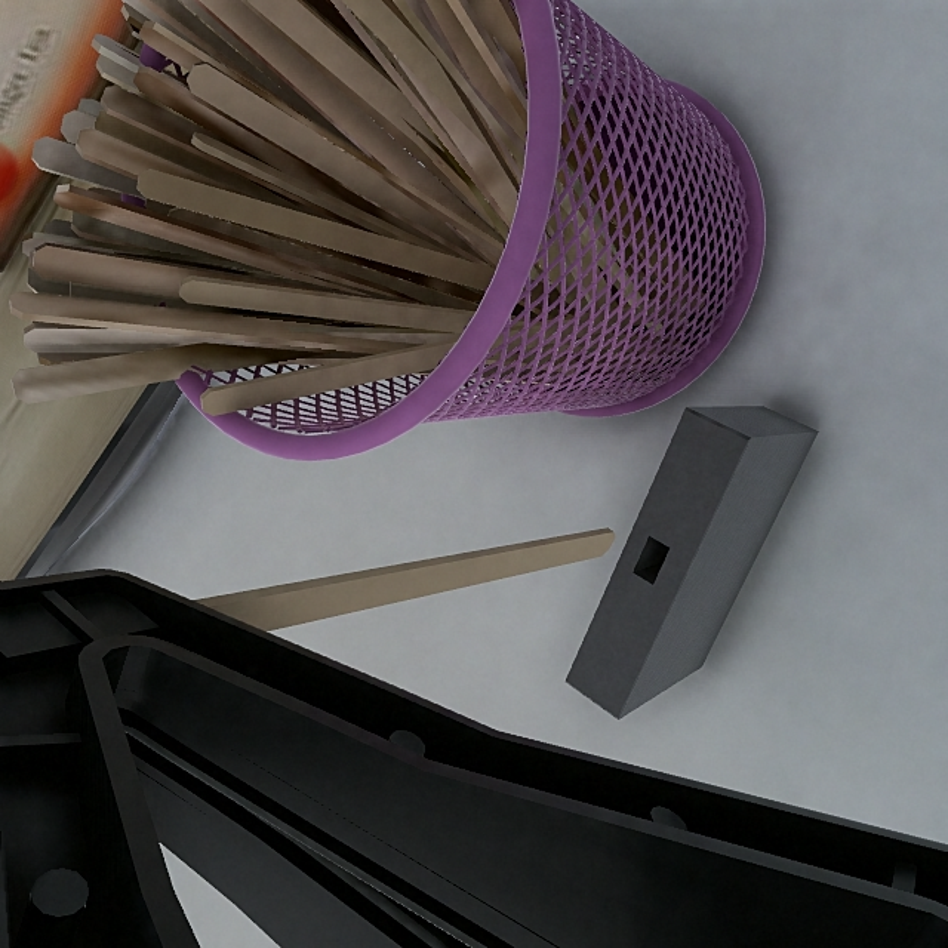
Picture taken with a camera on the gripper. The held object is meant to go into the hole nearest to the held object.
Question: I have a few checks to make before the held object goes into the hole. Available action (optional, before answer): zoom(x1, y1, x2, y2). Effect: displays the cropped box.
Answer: zoom(460, 440, 730, 710)
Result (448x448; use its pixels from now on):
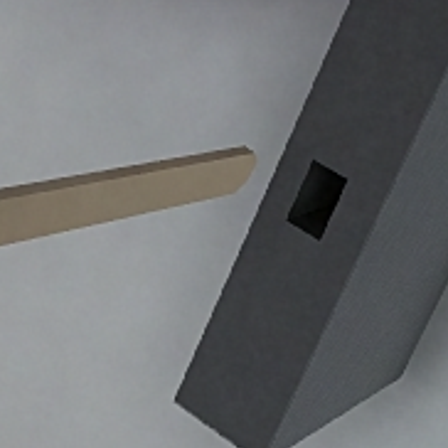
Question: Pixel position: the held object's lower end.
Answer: [246, 168]
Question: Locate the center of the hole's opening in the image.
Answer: [316, 200]
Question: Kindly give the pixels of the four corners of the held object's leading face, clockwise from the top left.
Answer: [252, 144], [262, 151], [241, 191], [231, 184]
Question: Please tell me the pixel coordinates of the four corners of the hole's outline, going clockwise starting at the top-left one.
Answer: [313, 159], [348, 179], [319, 241], [285, 220]
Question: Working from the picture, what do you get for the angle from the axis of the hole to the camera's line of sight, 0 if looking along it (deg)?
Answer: 26 degrees
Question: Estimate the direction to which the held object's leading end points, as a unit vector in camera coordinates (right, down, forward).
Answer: [0.60, -0.04, 0.80]
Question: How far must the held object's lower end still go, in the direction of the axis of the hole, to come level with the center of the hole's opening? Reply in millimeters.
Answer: 24 mm
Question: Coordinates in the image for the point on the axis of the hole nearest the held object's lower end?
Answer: [212, 235]
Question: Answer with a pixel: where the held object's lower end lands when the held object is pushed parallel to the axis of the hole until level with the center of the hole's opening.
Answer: [348, 140]
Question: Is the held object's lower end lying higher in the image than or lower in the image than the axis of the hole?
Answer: Higher
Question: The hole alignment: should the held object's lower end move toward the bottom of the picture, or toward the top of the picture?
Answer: Down
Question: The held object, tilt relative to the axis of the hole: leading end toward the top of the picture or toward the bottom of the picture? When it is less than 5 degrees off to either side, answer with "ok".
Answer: ok
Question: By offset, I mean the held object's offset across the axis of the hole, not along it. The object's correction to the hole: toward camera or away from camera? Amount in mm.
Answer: Away from camera, 6 mm.
